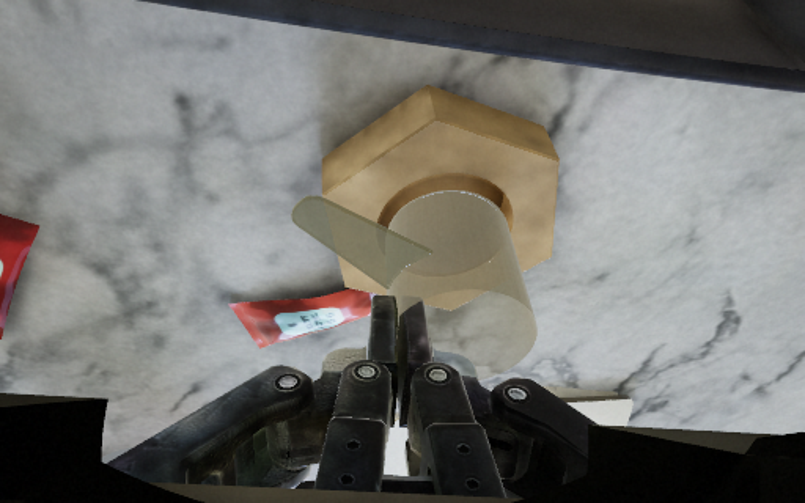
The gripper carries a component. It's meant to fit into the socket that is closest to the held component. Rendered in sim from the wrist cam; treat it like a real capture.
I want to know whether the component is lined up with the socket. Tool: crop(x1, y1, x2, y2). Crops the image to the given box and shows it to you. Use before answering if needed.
crop(250, 80, 550, 380)
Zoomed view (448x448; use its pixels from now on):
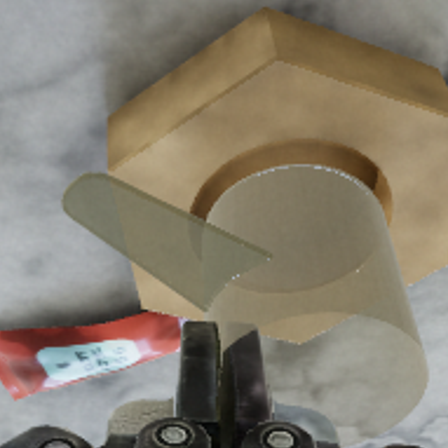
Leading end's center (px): (293, 231)
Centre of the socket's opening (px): (291, 221)
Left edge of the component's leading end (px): (205, 247)
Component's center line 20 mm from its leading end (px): (302, 291)
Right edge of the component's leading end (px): (382, 214)
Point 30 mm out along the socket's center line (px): (310, 311)
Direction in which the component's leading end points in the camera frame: [-0.05, -0.69, 0.72]
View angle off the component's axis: 43.1 deg
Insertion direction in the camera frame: [-0.10, -0.69, 0.72]
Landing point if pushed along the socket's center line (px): (291, 221)
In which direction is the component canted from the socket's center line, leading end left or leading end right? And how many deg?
2.6 deg right
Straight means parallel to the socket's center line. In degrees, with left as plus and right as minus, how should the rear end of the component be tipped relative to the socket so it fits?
-2.6°
